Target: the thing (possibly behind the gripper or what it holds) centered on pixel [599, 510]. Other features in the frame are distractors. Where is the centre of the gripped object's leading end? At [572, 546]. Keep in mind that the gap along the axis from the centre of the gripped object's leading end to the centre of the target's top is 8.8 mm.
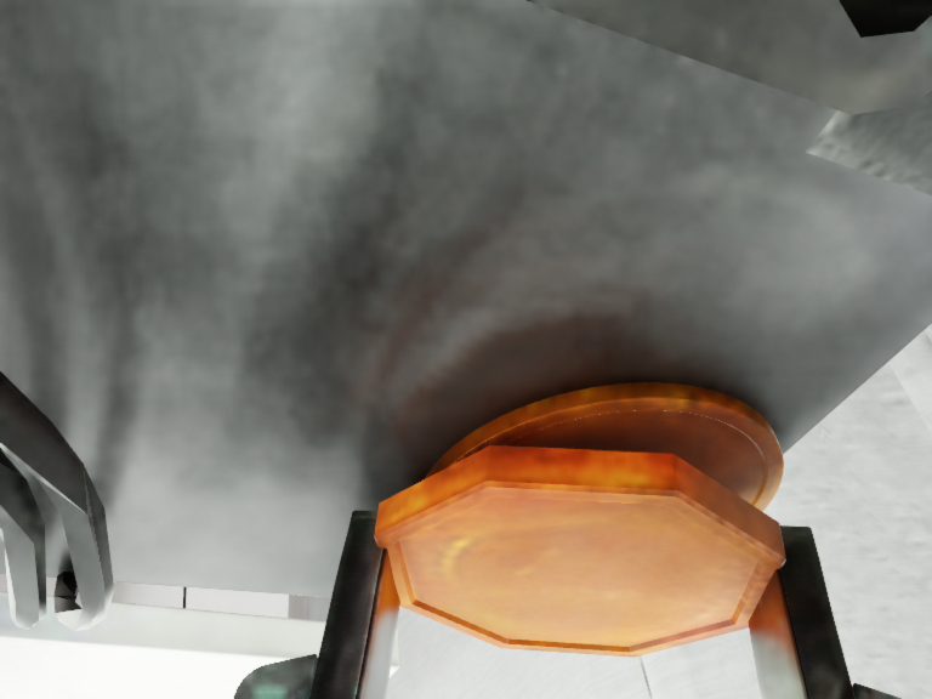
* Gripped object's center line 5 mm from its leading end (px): [572, 574]
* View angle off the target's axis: 62 deg
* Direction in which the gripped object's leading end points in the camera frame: [0.08, -0.77, 0.63]
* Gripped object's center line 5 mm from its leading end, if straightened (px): [578, 573]
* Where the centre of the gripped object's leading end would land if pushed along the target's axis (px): [563, 502]
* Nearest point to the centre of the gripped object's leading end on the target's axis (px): [609, 554]
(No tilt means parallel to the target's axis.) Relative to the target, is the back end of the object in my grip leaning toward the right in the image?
No
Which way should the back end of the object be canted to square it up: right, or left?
It should be canted right.
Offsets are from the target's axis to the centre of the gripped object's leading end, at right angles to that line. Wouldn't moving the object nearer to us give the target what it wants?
No
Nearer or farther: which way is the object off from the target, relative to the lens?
Nearer
